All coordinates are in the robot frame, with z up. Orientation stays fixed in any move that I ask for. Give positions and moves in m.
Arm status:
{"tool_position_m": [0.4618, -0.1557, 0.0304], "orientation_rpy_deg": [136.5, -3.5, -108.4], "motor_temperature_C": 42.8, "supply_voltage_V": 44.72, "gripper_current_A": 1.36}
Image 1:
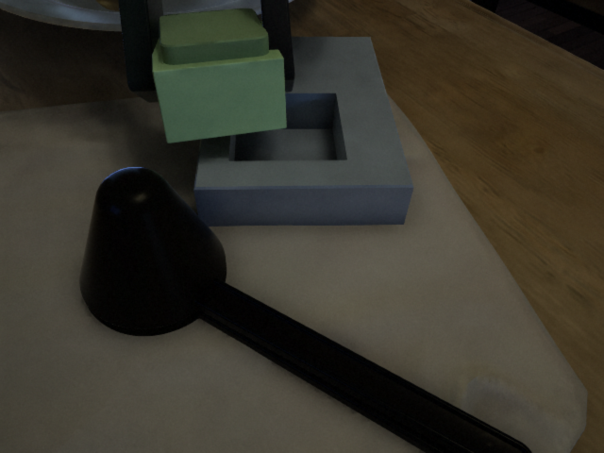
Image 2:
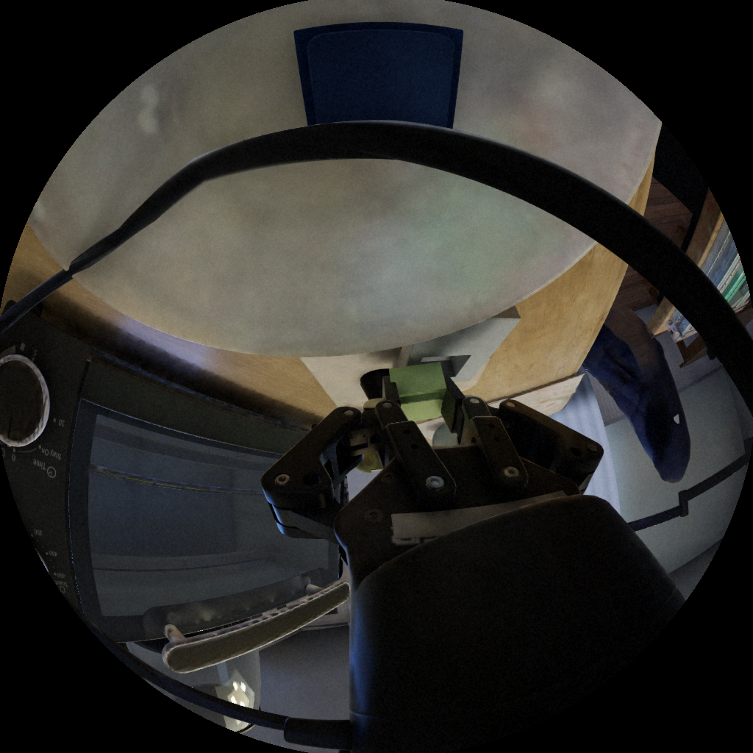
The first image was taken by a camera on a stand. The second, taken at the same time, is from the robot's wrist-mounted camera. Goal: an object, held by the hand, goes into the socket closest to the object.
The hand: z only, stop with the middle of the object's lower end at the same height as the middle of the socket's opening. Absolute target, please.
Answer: [0.4618, -0.1557, 0.0243]
